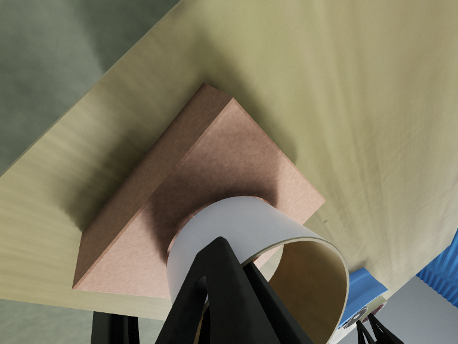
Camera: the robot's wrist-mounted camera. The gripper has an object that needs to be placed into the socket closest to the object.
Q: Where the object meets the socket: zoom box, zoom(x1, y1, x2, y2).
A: zoom(120, 130, 330, 340)
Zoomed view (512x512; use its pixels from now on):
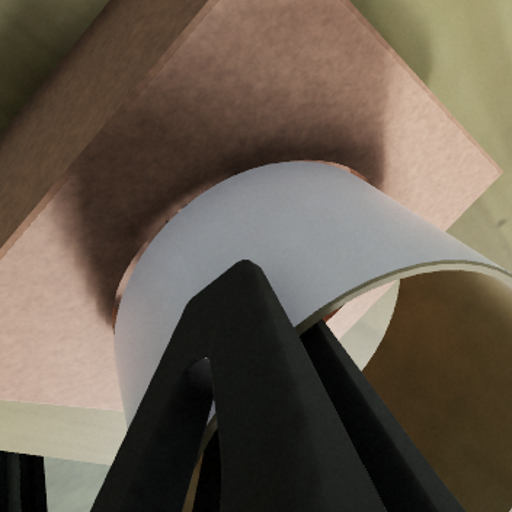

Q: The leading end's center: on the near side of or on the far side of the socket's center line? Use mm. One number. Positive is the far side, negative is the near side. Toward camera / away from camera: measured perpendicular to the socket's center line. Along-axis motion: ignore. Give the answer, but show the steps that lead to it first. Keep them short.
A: Leading end at [276, 311], socket at [261, 280]
Gap along the axis ≈ 12.7 mm
Pushed straight in, it lands at [256, 273]
Its miss has a component of 8.4 px to the near side
Scale that way ≈ 2.16 px/mm
Offset = 8.4 / 2.16 = 3.9 mm
Final answer: -3.9

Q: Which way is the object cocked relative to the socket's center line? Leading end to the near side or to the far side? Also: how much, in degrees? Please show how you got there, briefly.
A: If it were straight, the object would be seen about 59° from end-on
It's seen about 43° from end-on
Its tail end leans 59 - 43 = 16° to the near side, so its leading end points to the far side
Final answer: 16° to the far side

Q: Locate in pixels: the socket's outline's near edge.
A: [212, 187]

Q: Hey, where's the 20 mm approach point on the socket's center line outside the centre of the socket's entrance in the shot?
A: [294, 341]

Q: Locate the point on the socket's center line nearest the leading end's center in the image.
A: [281, 317]
